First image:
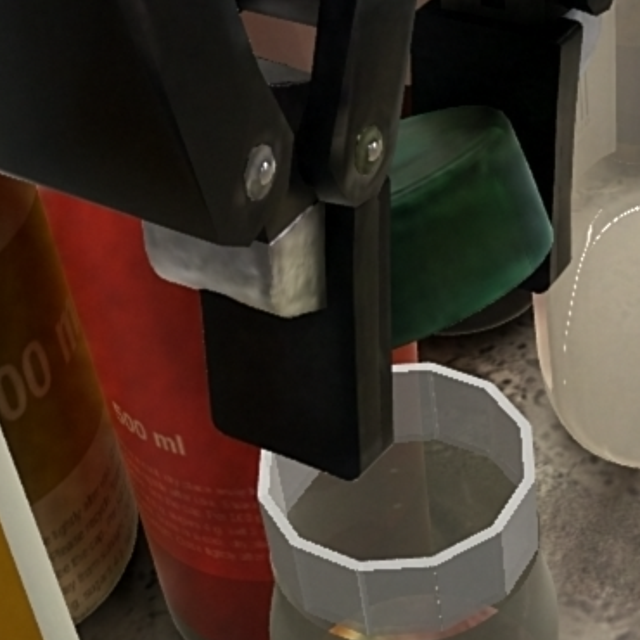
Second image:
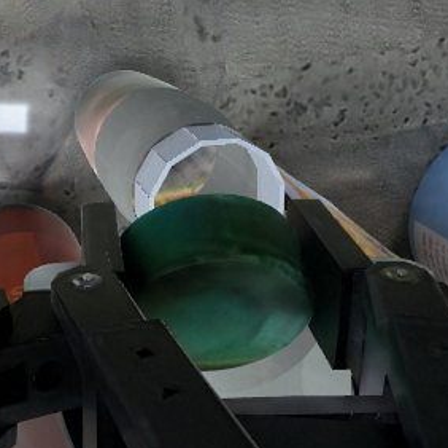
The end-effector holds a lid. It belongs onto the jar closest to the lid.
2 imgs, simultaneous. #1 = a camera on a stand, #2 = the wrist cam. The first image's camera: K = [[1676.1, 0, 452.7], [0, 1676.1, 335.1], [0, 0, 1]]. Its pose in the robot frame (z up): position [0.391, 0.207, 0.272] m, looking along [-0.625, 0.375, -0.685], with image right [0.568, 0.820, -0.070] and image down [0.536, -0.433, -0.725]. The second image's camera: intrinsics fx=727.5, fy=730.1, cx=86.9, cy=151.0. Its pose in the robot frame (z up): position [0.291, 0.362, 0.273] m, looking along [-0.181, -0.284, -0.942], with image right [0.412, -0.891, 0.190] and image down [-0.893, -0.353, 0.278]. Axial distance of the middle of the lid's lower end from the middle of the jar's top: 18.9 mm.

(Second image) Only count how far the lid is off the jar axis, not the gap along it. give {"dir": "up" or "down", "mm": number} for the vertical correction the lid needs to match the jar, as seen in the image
{"dir": "up", "mm": 3.6}
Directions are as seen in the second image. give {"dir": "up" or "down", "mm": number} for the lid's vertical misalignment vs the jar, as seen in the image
{"dir": "down", "mm": 3.6}
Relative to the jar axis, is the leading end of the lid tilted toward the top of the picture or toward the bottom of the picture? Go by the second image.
up
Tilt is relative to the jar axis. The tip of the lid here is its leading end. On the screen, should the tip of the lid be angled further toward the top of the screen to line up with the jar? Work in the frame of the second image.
No
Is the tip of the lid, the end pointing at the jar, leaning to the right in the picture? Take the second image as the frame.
Yes
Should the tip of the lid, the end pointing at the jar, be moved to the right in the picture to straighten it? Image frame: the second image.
No
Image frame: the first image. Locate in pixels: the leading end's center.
(402, 295)
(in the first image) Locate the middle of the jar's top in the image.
(396, 460)
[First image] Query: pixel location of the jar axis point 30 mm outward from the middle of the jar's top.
(372, 289)
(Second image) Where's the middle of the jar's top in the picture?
(217, 208)
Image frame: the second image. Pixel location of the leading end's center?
(202, 255)
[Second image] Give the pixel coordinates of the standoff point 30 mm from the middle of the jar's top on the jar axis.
(268, 257)
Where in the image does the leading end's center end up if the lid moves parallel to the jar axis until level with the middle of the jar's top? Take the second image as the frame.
(176, 224)
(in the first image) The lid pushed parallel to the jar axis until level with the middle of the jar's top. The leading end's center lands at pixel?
(414, 399)
